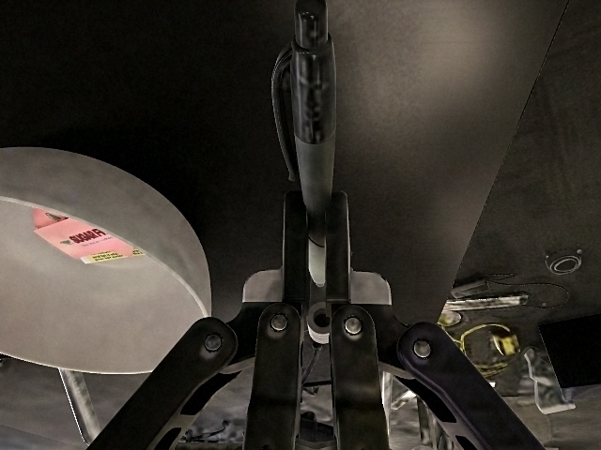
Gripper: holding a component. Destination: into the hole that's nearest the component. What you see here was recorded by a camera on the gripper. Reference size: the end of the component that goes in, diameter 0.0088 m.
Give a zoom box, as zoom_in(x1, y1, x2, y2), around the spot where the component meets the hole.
zoom_in(270, 250, 370, 350)
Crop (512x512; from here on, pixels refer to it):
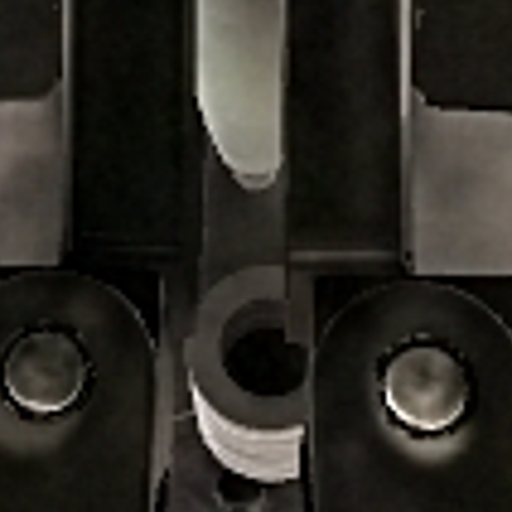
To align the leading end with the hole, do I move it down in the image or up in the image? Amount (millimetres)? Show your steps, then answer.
Leading end at (255, 171), hole at (268, 347)
Gap along the axis ≈ 35.5 mm
Pushed straight in, it lands at (258, 258)
Its miss has a component of 89.1 px up in the image
Scale that way ≈ 9.02 px/mm
Offset = 89.1 / 9.02 = 9.9 mm
=> down, 9.9 mm
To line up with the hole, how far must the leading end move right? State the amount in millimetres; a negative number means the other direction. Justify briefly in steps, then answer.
Leading end at (255, 171), hole at (268, 347)
Gap along the axis ≈ 35.5 mm
Pushed straight in, it lands at (258, 258)
Its miss has a component of 8.5 px left
Scale that way ≈ 9.05 px/mm
Offset = 8.5 / 9.05 = 0.9 mm
=> 0.9
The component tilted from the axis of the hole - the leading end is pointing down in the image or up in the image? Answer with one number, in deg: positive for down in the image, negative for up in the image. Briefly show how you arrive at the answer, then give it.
Leading end at (255, 171)
30 mm back along its center line: (251, 47)
If it were straight, that would be at (252, 72)
The difference has a component of 25.7 px up in the image
At about 11.43 px/mm, that's 25.7 / 11.43 = 2.2 mm
Its tail end leans asin(2.2 / 30) = 4° that way, so its leading end points down in the image
=> 4
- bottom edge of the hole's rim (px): (269, 397)
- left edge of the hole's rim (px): (219, 347)
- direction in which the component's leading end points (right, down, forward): [0.05, 0.47, 0.88]
